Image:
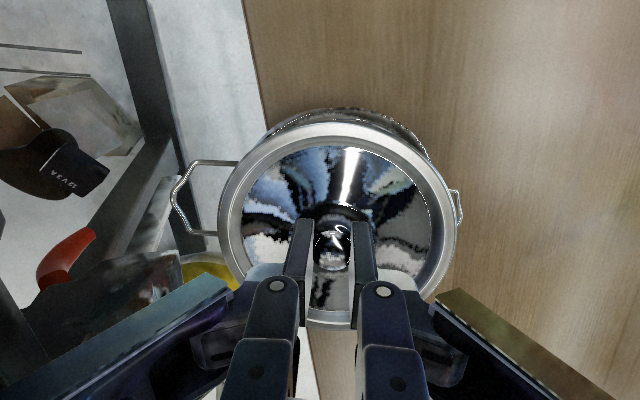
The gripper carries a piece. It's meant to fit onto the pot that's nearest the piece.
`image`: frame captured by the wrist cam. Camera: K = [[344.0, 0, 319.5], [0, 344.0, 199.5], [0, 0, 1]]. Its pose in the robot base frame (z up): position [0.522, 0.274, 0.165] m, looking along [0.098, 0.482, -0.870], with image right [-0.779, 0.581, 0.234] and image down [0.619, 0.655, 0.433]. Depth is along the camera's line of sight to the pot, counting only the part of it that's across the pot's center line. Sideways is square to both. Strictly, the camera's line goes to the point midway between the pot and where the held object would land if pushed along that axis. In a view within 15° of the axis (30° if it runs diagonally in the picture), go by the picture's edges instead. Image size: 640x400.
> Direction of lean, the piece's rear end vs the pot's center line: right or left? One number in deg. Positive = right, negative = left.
-16
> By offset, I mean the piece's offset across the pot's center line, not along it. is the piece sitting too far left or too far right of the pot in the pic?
too far left
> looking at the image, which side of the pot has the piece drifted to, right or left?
left
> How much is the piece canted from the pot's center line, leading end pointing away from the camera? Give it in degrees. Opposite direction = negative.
10
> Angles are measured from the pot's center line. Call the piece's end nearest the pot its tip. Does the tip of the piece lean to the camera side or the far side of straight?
It leans to the far side, by 10°.
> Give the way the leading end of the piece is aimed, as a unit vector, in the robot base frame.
[-0.23, 0.22, -0.95]
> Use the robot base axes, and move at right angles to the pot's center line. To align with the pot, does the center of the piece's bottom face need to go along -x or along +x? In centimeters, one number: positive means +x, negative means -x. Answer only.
-0.55
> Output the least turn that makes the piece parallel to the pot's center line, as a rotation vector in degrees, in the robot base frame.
[-13, -14, 0]
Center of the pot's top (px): (338, 216)
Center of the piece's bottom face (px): (333, 237)
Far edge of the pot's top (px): (375, 286)
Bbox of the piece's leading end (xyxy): [235, 139, 436, 314]
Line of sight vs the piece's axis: 30 degrees
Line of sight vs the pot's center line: 33 degrees
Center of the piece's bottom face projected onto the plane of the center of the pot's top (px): (324, 219)
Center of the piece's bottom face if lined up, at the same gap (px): (348, 233)
